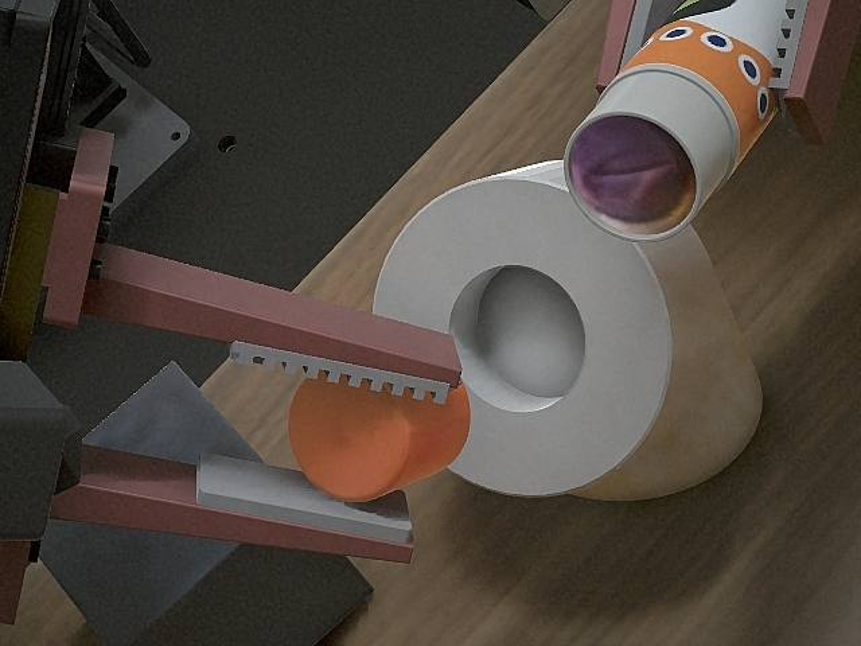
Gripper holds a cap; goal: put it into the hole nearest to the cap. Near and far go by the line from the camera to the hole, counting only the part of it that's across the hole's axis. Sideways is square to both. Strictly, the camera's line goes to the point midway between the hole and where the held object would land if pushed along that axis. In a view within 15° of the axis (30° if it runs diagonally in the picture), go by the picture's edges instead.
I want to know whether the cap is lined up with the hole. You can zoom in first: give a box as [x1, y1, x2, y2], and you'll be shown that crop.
[280, 170, 730, 620]
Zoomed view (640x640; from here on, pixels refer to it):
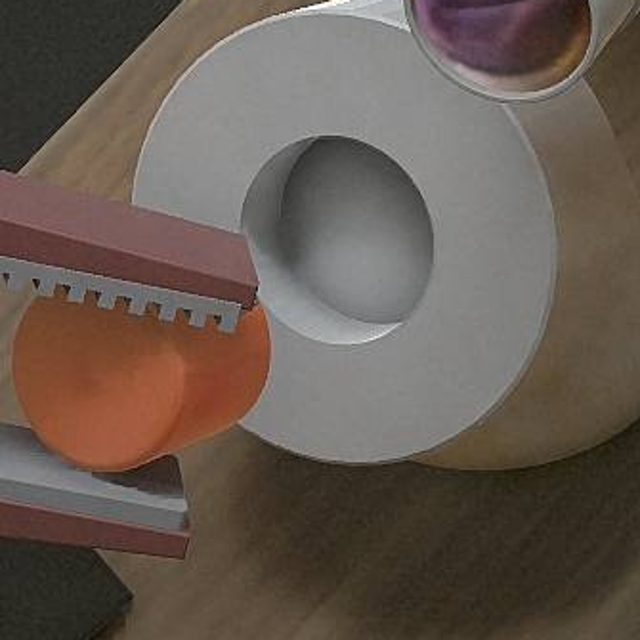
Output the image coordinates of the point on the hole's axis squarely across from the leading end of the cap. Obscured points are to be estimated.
[222, 290]
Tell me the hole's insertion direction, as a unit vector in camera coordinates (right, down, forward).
[0.43, -0.17, 0.88]
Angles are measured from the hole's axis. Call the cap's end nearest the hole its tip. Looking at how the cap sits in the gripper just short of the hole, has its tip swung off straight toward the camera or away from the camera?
Its tip has swung 3° toward the camera.
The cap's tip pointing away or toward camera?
toward
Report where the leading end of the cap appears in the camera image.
[184, 339]
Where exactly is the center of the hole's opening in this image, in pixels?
[335, 240]
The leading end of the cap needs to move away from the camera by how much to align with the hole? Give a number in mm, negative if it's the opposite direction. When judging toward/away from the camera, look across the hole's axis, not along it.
-8.6
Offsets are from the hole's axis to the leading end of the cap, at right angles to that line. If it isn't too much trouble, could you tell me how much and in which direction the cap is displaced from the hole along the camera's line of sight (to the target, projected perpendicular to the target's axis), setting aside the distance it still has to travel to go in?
8.6 mm away from the camera
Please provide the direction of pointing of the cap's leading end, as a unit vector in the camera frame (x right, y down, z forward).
[0.48, -0.16, 0.86]
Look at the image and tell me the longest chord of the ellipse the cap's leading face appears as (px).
197 px
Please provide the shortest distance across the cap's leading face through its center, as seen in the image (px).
167 px
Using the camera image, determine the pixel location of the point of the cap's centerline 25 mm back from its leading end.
[91, 376]
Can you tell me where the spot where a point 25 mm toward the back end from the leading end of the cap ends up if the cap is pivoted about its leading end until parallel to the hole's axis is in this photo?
[100, 378]
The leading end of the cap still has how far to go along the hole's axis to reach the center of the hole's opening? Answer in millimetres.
38.9 mm
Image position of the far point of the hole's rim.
[249, 279]
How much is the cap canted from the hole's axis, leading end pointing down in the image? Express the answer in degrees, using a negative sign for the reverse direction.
2
